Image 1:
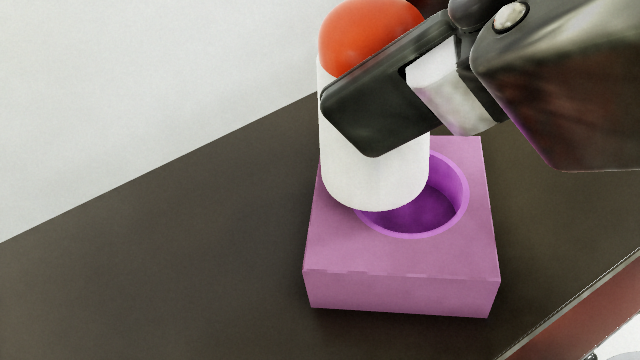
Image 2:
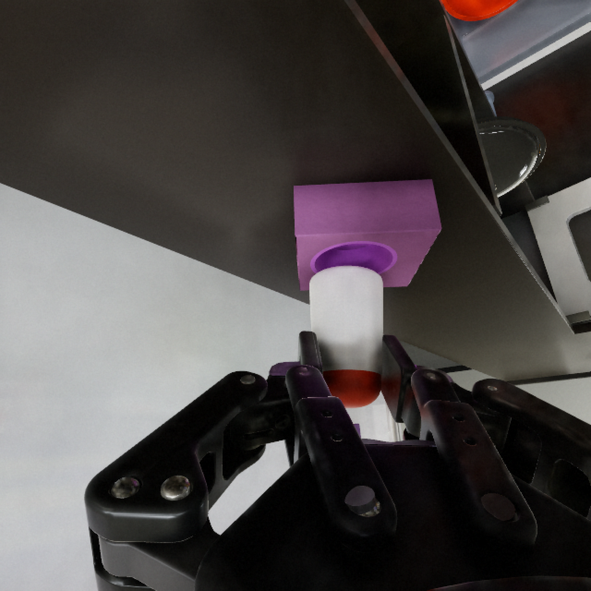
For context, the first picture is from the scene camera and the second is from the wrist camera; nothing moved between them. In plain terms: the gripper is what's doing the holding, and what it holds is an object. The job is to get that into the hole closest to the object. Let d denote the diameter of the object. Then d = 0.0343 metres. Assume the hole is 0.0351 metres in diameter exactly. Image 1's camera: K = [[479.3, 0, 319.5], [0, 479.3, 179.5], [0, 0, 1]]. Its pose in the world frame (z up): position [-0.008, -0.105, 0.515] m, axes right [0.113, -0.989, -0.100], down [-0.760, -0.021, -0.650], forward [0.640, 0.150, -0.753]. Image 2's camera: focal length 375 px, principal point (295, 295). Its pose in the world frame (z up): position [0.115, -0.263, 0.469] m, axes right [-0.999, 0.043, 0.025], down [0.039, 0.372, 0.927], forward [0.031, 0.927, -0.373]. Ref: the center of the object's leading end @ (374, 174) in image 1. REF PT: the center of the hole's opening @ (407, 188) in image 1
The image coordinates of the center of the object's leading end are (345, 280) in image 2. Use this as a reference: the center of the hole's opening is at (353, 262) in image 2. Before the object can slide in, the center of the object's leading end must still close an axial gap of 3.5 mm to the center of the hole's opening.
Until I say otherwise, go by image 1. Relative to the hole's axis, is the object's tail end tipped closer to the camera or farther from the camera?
Farther
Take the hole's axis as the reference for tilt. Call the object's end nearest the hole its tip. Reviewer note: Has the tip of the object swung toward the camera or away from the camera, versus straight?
The tip has swung 3° toward the camera.
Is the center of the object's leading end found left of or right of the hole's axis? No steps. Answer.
Left
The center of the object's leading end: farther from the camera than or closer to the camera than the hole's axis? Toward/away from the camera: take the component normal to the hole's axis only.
Farther
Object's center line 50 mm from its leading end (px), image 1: (372, 36)
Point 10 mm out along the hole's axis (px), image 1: (408, 168)
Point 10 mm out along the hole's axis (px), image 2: (355, 283)
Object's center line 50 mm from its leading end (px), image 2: (347, 386)
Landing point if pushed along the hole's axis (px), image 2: (345, 273)
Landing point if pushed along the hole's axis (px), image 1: (374, 181)
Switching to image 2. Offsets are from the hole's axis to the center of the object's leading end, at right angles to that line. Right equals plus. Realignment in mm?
4.2 mm
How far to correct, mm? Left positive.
-4.2 mm
